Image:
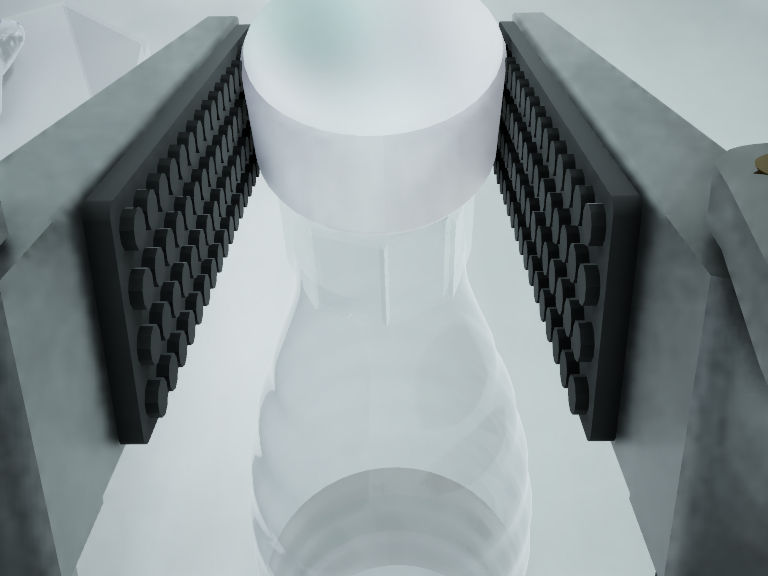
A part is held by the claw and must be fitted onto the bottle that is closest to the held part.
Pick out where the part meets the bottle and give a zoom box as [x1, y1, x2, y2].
[170, 0, 590, 420]
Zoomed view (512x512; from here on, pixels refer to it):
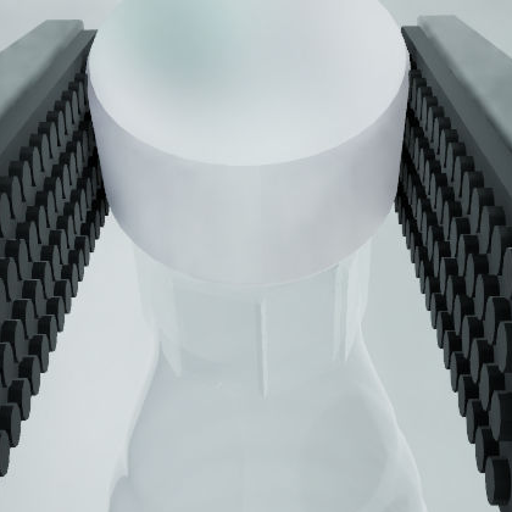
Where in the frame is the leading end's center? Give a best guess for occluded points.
(251, 182)
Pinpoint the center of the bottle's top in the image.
(251, 220)
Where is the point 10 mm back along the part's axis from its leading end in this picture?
(249, 116)
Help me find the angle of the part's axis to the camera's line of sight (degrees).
44.8
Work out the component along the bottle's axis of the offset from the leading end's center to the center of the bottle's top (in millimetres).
3.3
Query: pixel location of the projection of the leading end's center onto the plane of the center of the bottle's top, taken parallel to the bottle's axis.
(252, 205)
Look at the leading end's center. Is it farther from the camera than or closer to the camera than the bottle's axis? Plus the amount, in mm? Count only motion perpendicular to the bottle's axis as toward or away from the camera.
2.7 mm farther
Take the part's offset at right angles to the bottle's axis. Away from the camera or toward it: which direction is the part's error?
Away from the camera.
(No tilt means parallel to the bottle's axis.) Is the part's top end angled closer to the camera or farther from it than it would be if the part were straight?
It's angled closer to the camera.
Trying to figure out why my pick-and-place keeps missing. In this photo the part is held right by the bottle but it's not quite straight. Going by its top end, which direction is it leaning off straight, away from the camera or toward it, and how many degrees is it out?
Toward the camera, 7.0°
